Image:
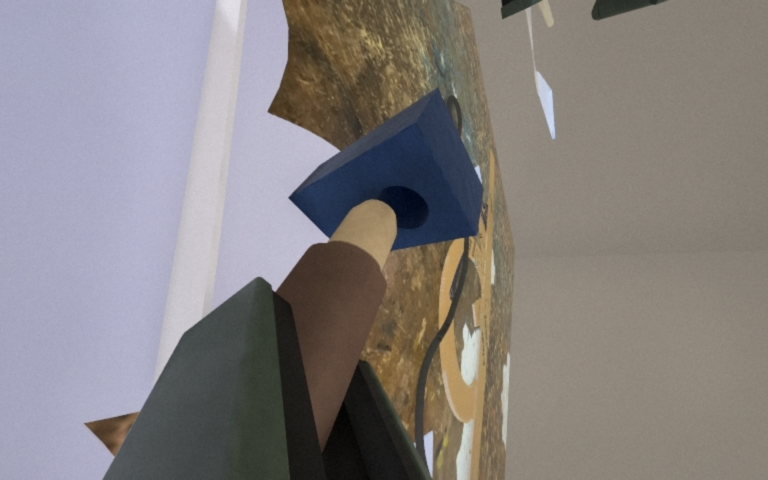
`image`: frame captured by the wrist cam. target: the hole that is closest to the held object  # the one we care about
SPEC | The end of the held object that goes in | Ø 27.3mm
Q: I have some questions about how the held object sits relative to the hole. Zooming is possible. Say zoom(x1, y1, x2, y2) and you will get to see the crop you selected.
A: zoom(230, 110, 520, 400)
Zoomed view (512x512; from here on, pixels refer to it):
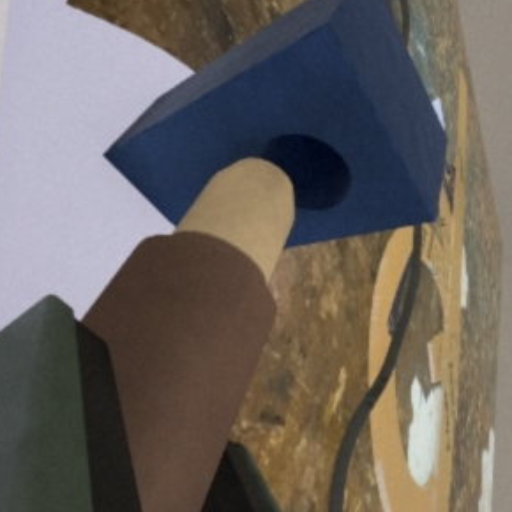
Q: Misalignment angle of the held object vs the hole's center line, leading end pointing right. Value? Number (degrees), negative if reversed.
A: 0
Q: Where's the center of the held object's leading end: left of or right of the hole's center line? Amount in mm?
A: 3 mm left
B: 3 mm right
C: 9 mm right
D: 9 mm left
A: D
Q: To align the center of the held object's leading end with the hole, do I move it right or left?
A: right
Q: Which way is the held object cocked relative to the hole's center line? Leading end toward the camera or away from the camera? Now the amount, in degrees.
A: toward, 1 degree
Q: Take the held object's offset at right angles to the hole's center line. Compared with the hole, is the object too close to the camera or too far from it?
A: Too close
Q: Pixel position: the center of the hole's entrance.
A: x=302, y=175
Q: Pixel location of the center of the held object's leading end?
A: x=263, y=182
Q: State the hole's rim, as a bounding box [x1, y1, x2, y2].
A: [257, 133, 351, 210]
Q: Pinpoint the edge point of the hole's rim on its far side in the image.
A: x=287, y=203
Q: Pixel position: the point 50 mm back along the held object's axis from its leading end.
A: x=171, y=348
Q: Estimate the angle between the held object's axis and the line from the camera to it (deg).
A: 49 degrees
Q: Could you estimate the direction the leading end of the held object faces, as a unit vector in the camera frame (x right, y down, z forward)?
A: [0.35, -0.73, 0.59]
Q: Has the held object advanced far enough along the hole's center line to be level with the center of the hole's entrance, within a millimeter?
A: no
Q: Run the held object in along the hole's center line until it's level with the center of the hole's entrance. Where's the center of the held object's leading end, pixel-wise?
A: x=276, y=158
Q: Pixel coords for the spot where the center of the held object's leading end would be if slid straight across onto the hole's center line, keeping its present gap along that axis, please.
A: x=291, y=199
